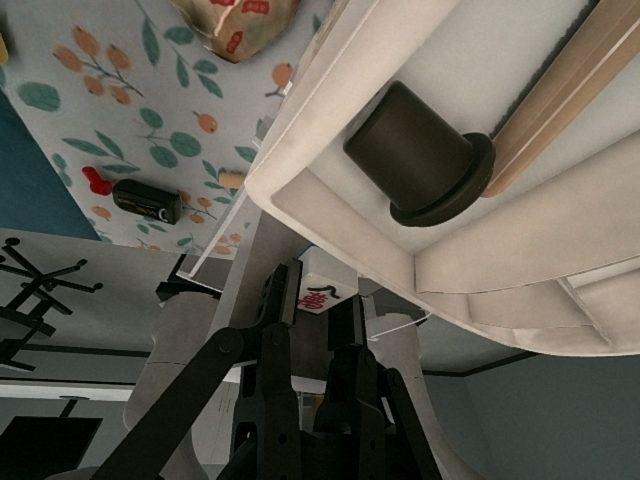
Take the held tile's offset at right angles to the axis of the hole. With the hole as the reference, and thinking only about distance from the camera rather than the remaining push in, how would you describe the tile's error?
Closer to the camera than the target

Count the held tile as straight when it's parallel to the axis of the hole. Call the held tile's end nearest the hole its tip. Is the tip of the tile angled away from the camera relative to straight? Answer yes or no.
yes
